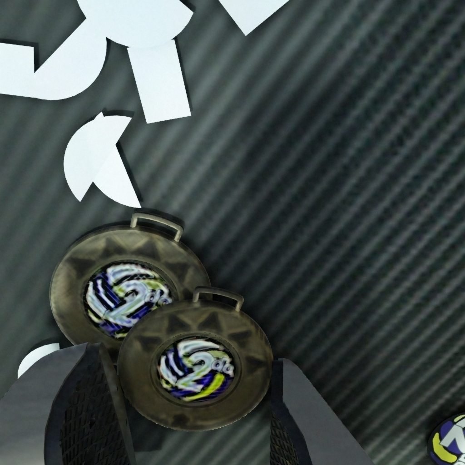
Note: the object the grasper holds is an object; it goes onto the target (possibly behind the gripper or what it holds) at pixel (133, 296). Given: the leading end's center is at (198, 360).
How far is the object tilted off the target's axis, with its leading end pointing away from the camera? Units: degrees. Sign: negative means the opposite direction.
1
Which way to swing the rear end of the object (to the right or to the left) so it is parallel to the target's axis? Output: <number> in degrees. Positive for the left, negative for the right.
1
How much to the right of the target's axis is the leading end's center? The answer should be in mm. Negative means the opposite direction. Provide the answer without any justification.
17.0
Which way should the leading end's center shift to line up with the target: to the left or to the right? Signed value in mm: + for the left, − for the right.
17.0
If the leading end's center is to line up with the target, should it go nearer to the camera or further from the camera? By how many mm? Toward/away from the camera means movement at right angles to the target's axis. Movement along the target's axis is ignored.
nearer, 15.1 mm
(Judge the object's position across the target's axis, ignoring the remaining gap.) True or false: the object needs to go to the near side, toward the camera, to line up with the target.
True
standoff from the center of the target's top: 1.1 mm
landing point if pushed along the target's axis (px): (198, 357)
